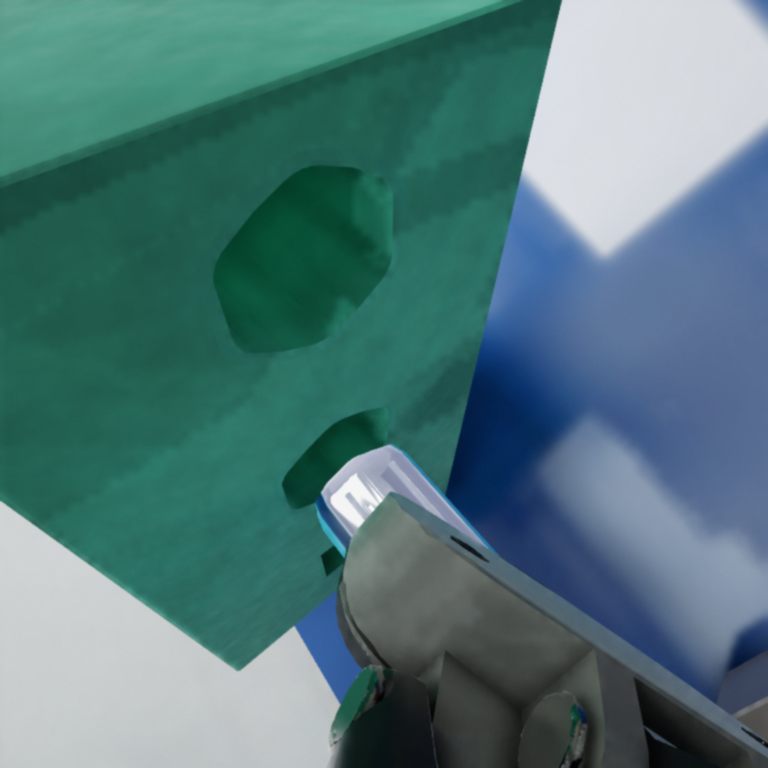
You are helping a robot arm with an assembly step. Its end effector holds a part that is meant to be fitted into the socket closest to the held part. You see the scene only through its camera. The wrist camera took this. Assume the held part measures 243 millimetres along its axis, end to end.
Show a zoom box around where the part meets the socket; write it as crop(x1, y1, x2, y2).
crop(230, 370, 430, 570)
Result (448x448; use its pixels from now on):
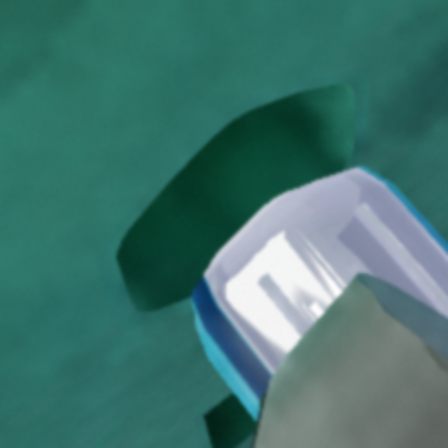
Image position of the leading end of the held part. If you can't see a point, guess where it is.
(269, 232)
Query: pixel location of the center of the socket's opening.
(244, 199)
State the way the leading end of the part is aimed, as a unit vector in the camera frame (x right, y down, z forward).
[-0.63, -0.67, 0.40]
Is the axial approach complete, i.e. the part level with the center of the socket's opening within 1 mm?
No
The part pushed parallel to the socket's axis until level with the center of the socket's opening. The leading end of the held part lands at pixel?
(241, 200)
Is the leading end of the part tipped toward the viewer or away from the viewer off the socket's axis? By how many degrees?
Toward, 3°
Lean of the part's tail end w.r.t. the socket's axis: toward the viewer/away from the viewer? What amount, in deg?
Away, 3°
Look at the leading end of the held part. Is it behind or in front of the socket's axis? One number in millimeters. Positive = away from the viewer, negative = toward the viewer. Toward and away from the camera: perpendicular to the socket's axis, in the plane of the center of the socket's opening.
-0.4
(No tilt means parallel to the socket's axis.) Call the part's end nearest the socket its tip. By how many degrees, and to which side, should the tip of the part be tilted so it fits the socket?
2° to the left
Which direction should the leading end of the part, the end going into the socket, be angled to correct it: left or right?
left
